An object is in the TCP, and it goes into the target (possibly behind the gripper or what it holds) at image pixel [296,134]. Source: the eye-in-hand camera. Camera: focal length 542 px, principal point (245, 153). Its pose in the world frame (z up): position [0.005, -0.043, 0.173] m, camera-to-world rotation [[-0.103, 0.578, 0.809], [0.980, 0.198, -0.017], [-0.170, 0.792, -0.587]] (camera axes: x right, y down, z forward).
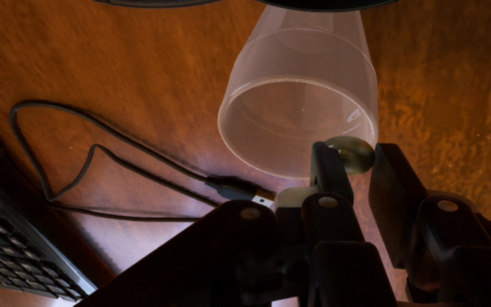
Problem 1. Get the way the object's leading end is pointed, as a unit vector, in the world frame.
[-0.13, 0.00, -0.99]

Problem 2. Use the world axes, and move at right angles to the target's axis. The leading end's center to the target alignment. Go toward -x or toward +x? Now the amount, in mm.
3 mm +x

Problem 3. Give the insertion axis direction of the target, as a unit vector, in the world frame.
[0.00, 0.00, -1.00]

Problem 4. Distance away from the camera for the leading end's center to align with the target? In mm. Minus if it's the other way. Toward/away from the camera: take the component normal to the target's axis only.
0

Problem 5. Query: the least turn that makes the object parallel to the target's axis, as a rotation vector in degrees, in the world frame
[0, -7, 0]

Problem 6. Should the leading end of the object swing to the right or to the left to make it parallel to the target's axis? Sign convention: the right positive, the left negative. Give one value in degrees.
-1

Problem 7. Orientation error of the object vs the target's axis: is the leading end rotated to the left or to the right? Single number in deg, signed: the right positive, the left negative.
1

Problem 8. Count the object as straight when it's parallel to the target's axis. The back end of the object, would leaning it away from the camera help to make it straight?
No
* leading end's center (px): (347, 146)
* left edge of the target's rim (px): (223, 127)
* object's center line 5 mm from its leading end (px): (345, 160)
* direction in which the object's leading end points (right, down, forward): [0.18, -0.86, 0.48]
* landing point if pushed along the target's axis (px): (347, 140)
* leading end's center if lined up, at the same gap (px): (295, 141)
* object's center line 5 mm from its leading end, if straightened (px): (346, 159)
